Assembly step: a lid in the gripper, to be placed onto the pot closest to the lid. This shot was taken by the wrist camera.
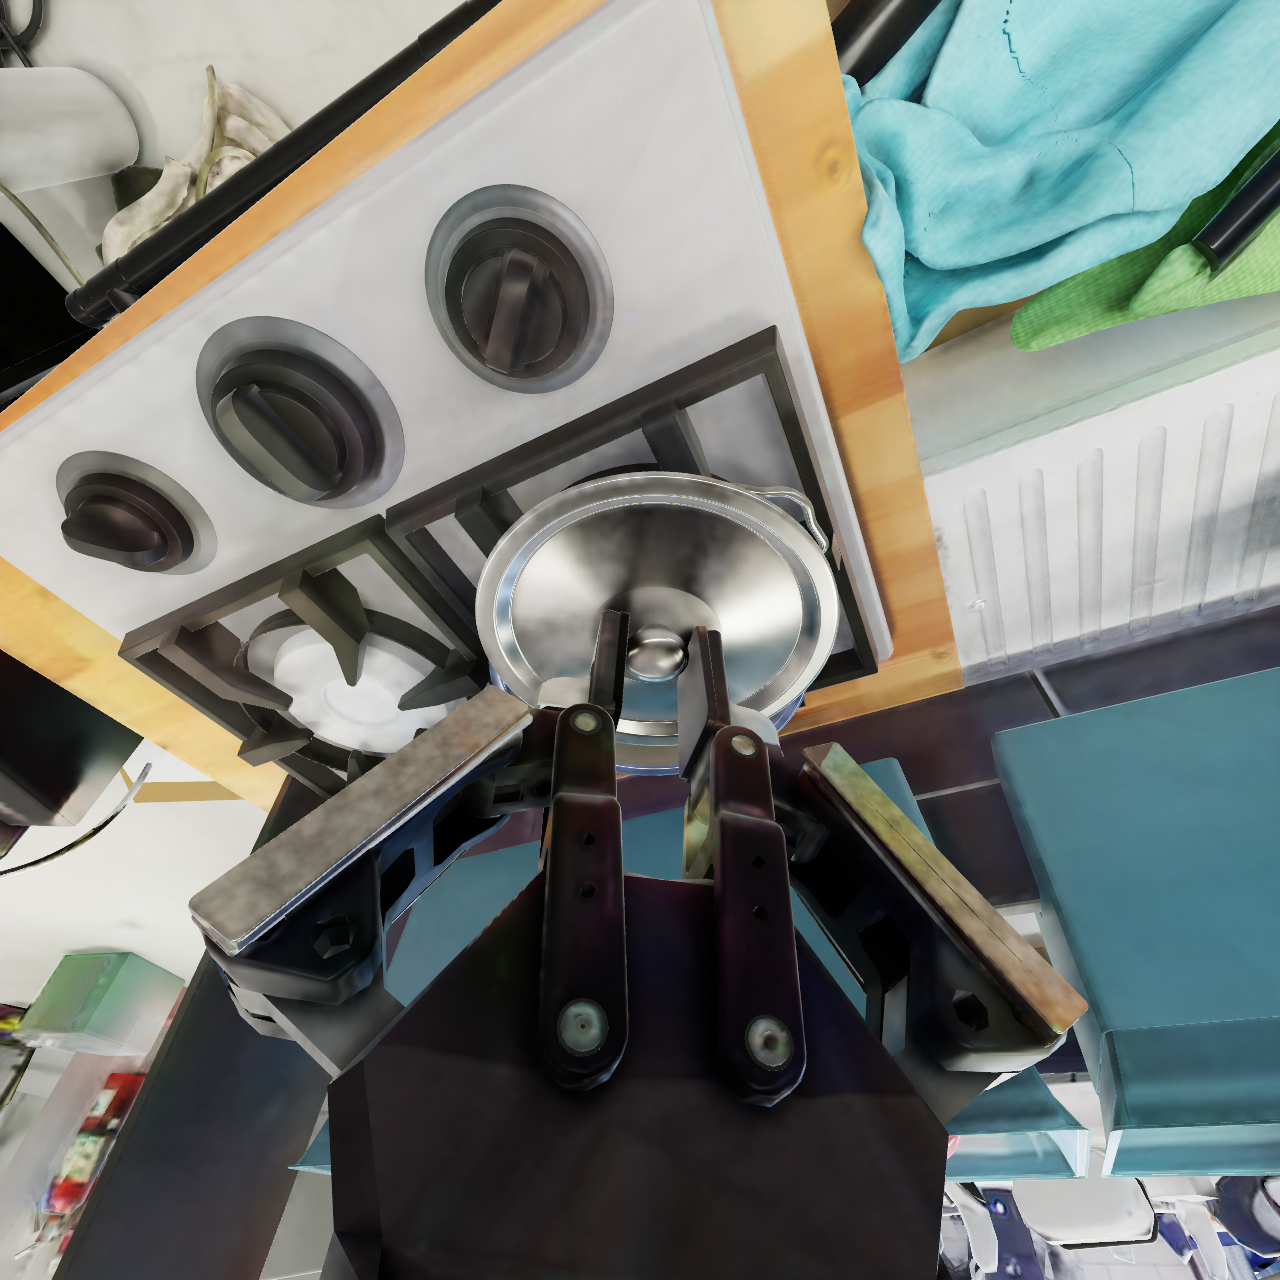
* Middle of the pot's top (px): (648, 683)
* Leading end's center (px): (655, 628)
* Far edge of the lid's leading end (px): (653, 724)
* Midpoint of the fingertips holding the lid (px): (654, 644)
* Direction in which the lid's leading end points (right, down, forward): [0.03, -0.69, 0.73]
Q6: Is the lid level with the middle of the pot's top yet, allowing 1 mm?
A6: Yes
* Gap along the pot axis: 1 mm
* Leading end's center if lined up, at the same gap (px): (648, 685)
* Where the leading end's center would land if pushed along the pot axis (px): (655, 626)
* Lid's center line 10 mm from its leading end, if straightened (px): (655, 652)
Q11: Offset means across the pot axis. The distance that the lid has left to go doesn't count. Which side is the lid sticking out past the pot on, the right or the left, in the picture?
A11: right
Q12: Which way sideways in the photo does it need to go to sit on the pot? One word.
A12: left
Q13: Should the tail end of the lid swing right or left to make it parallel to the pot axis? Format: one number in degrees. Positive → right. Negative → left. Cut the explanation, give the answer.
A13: 0
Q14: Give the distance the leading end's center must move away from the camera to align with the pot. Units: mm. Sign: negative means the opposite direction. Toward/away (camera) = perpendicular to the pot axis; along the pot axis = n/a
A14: 24
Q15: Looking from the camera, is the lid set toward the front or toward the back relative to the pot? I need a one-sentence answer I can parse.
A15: It is set toward the front.
